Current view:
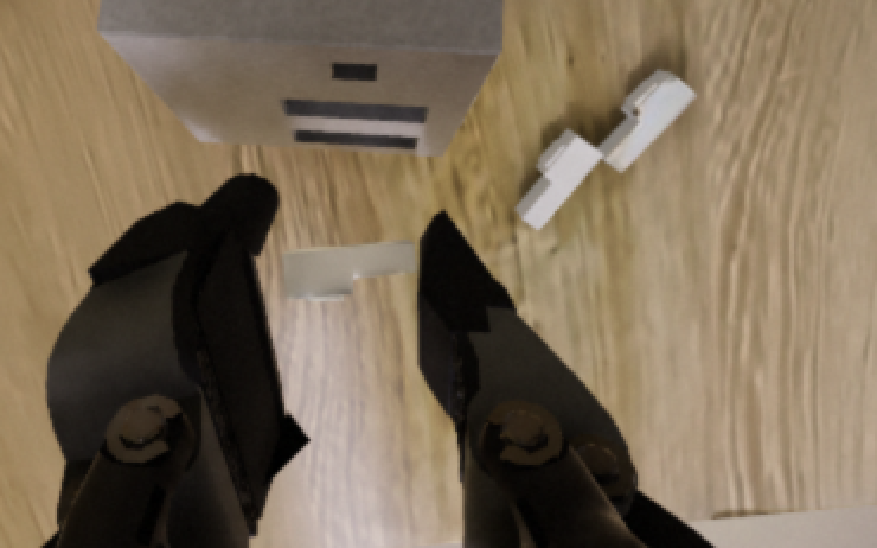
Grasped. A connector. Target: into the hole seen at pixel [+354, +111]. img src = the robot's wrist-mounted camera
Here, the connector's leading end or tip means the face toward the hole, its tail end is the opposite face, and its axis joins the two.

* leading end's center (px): [347, 246]
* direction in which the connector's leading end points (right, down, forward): [-0.09, -1.00, 0.02]
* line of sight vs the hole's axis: 73 degrees

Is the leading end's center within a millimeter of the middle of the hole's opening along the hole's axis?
no
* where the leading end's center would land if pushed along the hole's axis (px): [355, 133]

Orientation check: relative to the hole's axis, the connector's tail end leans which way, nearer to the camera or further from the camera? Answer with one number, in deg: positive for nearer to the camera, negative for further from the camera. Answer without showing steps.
-9

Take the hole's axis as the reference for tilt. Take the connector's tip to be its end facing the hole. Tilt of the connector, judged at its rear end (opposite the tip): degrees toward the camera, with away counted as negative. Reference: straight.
-9°

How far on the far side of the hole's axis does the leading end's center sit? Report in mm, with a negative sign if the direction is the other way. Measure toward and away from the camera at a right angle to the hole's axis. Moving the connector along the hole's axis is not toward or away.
15

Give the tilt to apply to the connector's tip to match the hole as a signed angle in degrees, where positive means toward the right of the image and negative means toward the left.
+9°

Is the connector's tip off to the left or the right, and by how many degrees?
The left, 9°
